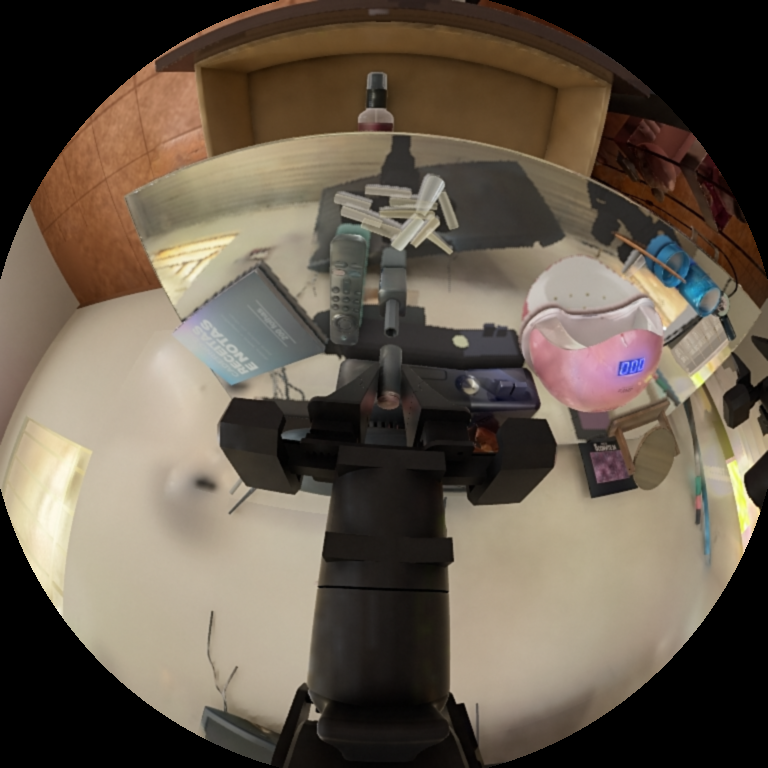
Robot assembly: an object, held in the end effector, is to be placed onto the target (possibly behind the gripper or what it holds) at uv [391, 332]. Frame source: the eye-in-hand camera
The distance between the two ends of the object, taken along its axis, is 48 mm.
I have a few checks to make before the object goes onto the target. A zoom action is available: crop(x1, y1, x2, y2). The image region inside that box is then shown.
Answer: crop(330, 290, 430, 390)
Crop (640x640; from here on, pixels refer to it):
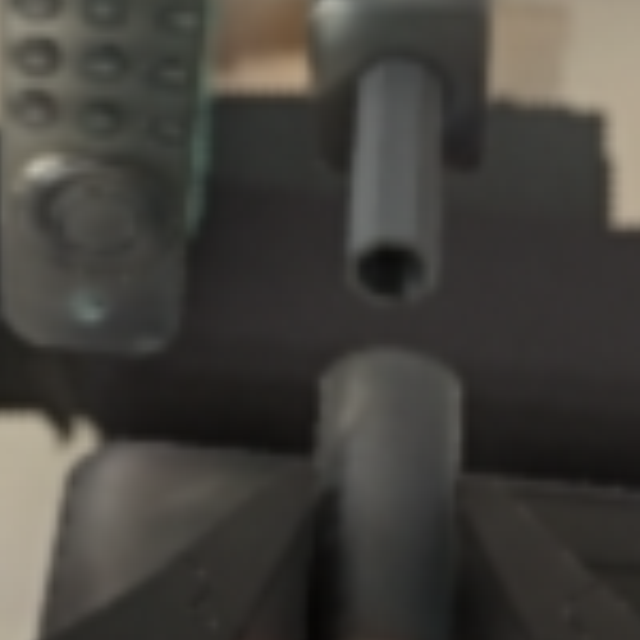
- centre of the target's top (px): (392, 272)
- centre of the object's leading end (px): (391, 390)
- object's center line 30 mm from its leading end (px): (379, 601)
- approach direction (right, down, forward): [0.05, -0.81, 0.59]
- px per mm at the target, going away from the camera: 5.5
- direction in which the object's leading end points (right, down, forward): [0.06, -0.87, 0.49]
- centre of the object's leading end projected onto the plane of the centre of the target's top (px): (396, 263)

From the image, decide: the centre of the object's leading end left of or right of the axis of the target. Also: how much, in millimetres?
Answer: right, 0.5 mm

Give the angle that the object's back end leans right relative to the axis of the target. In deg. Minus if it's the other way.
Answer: -1

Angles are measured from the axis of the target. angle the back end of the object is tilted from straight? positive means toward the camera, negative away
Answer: -7°

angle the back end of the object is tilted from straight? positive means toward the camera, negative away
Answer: -7°
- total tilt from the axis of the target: 7°
